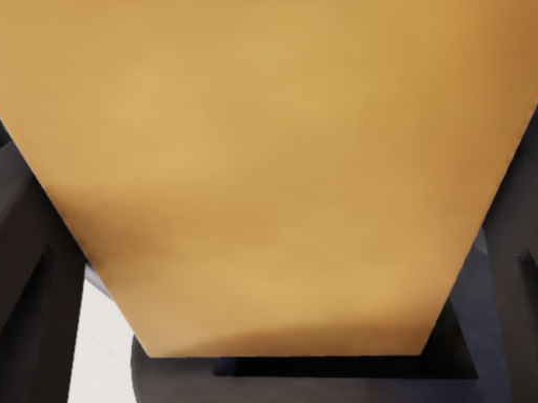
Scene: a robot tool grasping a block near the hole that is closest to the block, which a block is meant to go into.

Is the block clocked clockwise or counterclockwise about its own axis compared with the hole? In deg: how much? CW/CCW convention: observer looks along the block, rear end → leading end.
0°
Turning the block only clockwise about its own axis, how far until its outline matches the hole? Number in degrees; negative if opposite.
0
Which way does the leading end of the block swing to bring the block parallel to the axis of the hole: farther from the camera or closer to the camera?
closer
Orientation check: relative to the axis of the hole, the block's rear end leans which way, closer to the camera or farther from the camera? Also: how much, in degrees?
12° closer
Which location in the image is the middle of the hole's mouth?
(341, 330)
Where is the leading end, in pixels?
(283, 304)
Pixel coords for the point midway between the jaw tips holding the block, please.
(281, 127)
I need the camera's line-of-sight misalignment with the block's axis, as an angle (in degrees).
29
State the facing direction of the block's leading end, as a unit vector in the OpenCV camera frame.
[0.03, 0.48, 0.87]
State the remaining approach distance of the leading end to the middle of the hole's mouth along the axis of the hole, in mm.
10.0 mm
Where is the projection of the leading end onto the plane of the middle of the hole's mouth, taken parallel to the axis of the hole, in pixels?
(283, 329)
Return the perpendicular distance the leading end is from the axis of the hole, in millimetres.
14.9
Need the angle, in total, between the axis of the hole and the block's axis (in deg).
12
